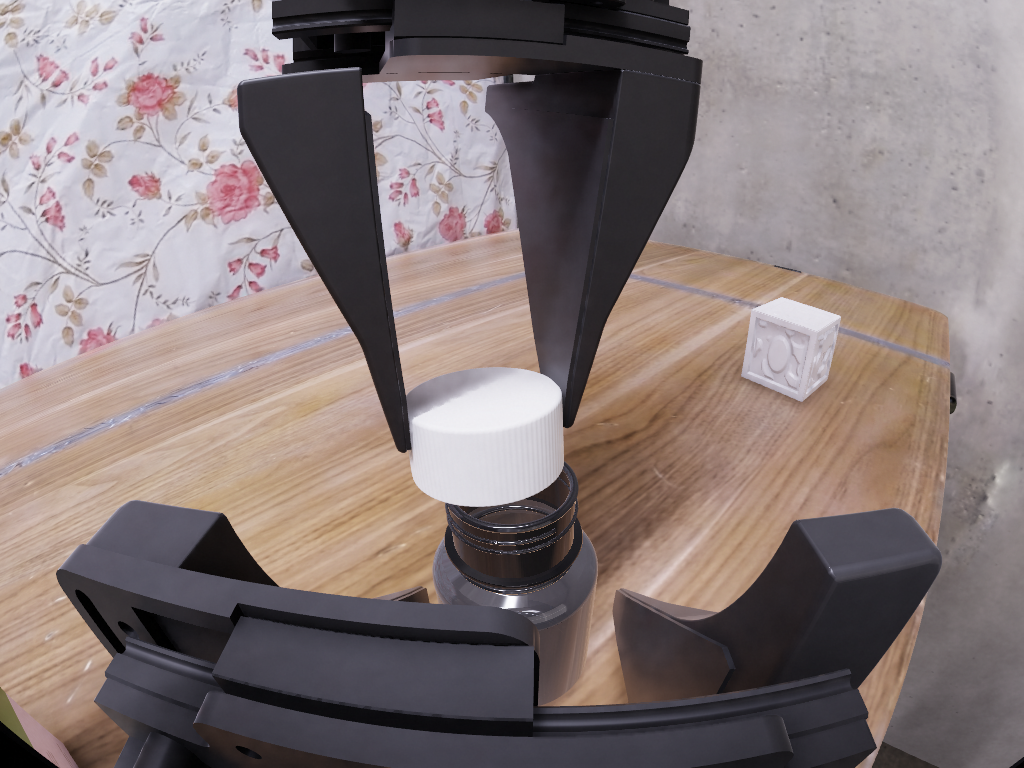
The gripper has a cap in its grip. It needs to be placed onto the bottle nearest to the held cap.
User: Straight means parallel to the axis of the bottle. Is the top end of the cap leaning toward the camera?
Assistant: No
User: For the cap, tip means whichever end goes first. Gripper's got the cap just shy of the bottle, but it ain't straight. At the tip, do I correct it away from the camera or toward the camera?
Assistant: Away
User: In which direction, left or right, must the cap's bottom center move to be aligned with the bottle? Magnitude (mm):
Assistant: 5 mm right
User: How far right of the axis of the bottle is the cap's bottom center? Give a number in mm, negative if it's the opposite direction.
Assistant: -5
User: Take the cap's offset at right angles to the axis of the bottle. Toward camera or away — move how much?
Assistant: 3 mm toward the camera.
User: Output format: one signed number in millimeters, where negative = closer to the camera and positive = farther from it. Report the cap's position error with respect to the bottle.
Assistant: 3
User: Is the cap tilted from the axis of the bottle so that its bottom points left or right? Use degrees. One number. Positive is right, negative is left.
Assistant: 1
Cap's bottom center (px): (487, 463)
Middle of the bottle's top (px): (510, 482)
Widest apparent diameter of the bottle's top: 135 px
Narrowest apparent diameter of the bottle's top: 84 px
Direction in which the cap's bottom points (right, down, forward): [0.06, 0.93, 0.36]
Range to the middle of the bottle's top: 12.3 cm
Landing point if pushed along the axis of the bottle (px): (488, 476)
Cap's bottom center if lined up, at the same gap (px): (510, 469)
